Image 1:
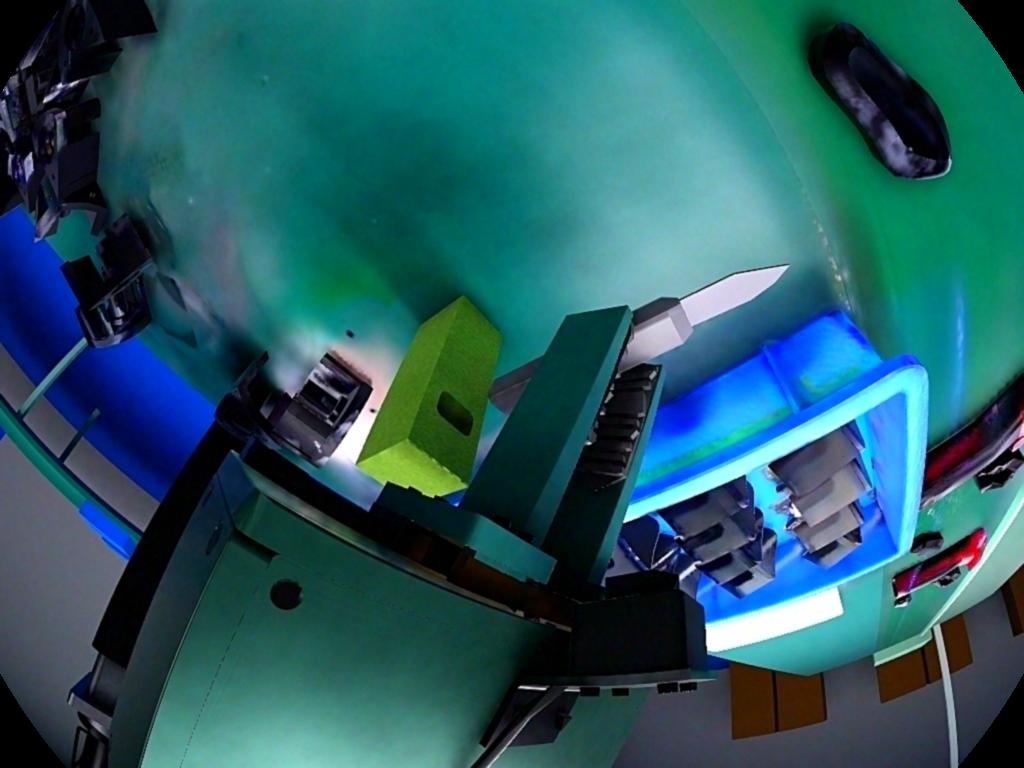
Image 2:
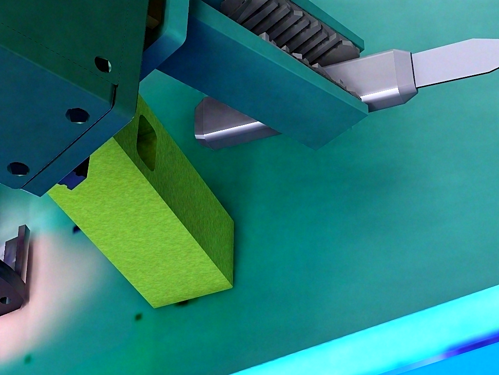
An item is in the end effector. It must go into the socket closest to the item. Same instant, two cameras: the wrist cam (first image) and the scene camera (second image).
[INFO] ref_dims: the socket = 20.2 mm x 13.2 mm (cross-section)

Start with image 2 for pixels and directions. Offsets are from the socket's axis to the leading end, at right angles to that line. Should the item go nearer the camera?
No
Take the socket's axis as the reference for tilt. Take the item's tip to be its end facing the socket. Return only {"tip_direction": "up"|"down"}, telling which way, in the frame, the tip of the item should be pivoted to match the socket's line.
{"tip_direction": "down"}
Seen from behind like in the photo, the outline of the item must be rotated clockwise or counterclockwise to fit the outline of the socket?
clockwise
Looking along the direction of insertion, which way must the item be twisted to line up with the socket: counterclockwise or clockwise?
clockwise
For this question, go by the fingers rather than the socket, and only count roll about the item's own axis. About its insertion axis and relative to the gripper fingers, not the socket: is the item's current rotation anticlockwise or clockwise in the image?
anticlockwise
